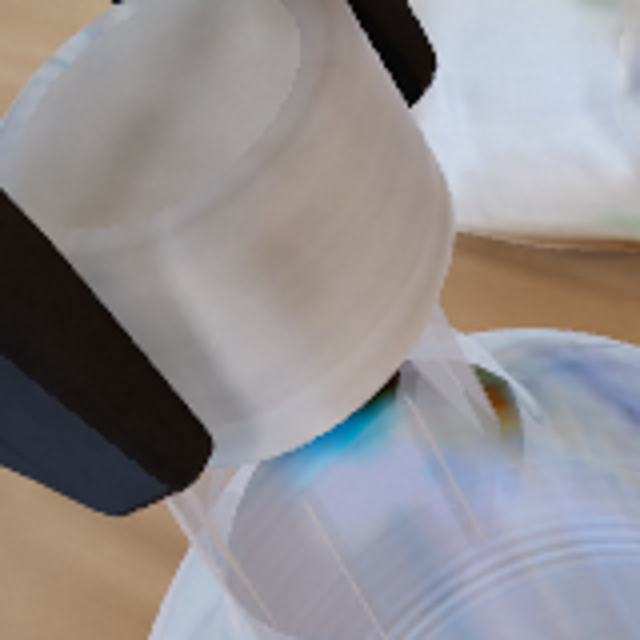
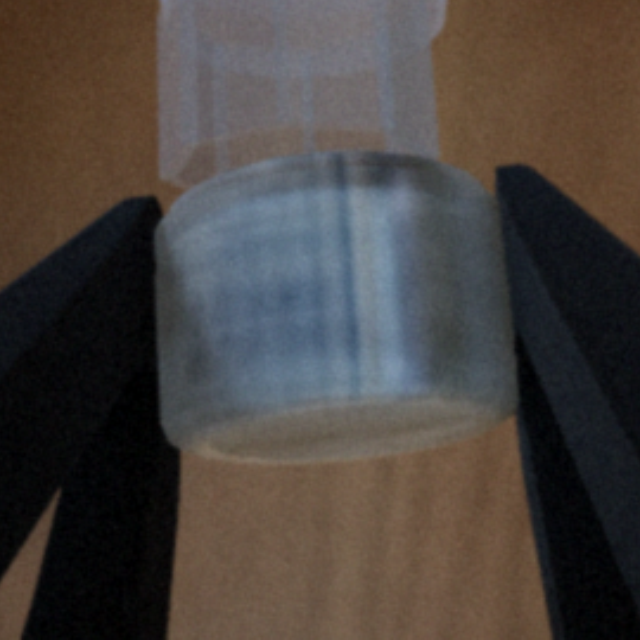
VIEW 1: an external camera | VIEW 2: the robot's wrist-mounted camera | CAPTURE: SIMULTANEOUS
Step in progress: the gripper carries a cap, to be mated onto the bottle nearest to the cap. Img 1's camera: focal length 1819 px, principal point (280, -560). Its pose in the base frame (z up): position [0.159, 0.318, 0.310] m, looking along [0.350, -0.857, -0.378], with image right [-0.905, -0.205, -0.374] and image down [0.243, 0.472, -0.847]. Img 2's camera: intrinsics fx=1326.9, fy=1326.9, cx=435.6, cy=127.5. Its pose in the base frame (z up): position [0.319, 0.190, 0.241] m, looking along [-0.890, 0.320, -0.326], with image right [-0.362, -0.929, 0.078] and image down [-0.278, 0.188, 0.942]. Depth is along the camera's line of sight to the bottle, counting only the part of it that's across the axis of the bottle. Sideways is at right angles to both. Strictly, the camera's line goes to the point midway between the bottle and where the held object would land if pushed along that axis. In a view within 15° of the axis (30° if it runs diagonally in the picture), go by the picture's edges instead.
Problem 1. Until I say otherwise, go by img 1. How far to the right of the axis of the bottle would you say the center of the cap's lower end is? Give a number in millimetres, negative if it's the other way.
2.2
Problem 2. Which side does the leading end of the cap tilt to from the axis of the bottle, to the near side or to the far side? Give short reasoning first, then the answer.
Leading end at (276, 297)
10 mm back along its center line: (216, 196)
If it were straight, that would be at (222, 200)
The difference has a component of 6.9 px to the far side
At about 10.06 px/mm, that's 6.9 / 10.06 = 0.7 mm
Its tail end leans asin(0.7 / 10) = 4° that way, so its leading end points to the near side
Answer: Near side
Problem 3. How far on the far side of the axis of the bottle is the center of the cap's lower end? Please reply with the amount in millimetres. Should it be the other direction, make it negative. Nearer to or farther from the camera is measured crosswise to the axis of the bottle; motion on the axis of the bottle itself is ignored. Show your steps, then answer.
Img 1: leading end at (276, 297), bottle at (275, 357)
Img 2: leading end at (329, 207), bottle at (299, 168)
Let g be the gap along the axis, d the offset away from img 1's camera, and s the offset to the right in img 1
s ≈ 2.2 mm
In img 1 it looks 3.2 mm out along the axis: 0.7 g + 0.72 d - 0.01 s = 3.2
In img 2 it looks 3.5 mm out along the axis: 0.95 g - 0.27 d + 0.14 s = 3.5
Solving: g = 3.6 mm, d = 0.9 mm
Answer: 0.9
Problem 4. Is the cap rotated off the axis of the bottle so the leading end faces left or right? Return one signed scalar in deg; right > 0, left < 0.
1
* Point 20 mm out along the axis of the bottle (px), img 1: (163, 162)
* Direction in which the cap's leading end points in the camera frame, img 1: [0.42, 0.85, 0.32]
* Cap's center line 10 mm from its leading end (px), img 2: (336, 320)
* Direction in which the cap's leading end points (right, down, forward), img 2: [-0.09, -0.92, 0.39]
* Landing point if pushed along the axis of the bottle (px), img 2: (327, 167)
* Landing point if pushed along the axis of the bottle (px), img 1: (295, 330)
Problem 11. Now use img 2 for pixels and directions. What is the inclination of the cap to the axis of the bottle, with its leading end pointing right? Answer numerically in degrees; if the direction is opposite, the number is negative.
-1
